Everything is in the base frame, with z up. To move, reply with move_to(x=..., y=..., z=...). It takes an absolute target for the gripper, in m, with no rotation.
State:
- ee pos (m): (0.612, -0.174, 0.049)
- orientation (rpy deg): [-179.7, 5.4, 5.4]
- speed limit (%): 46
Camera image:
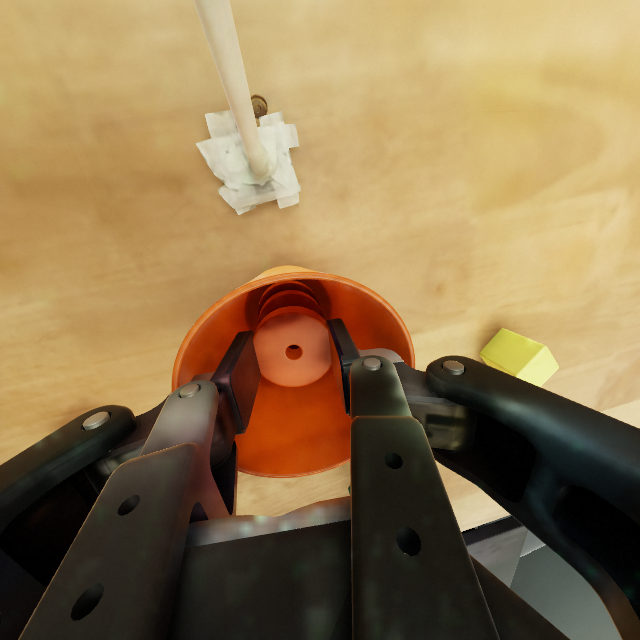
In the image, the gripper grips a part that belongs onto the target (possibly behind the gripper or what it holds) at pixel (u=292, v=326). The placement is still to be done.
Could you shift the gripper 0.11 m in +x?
move_to(x=0.722, y=-0.174, z=0.049)
